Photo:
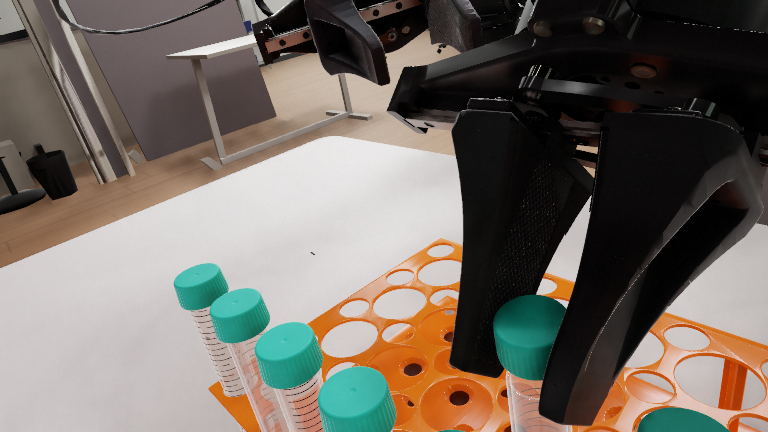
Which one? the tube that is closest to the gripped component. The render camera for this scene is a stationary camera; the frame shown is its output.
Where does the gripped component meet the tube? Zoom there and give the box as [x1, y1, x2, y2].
[460, 282, 610, 432]
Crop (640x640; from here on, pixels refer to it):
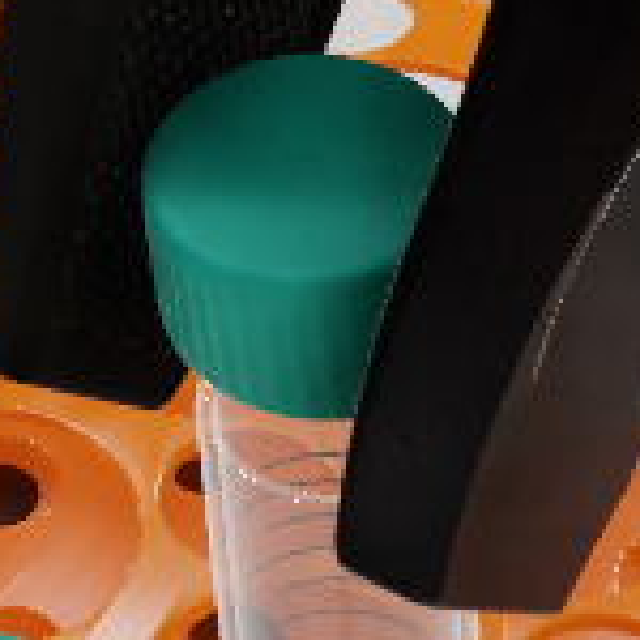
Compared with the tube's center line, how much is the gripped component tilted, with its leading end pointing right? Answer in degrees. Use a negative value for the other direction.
+5.4
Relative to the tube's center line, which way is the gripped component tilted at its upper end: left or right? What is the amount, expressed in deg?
Left, 5.4 degrees
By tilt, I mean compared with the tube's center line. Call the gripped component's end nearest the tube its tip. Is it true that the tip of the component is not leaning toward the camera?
Yes
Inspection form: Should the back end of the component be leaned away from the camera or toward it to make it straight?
The back end should be leaned 8.0° away from the camera.
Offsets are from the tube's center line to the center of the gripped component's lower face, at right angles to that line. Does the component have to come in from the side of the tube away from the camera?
Yes
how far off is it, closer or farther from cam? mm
farther, 6.7 mm
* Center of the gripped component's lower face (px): [327, 285]
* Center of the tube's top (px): [330, 406]
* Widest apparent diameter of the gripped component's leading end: 346 px
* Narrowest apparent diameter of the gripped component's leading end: 262 px
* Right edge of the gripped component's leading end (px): [503, 276]
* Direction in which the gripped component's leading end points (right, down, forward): [0.29, 0.81, 0.51]
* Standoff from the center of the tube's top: 3.9 mm
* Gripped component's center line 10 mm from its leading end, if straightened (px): [319, 160]
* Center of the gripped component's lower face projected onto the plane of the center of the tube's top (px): [330, 331]
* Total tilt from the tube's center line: 9.6 degrees
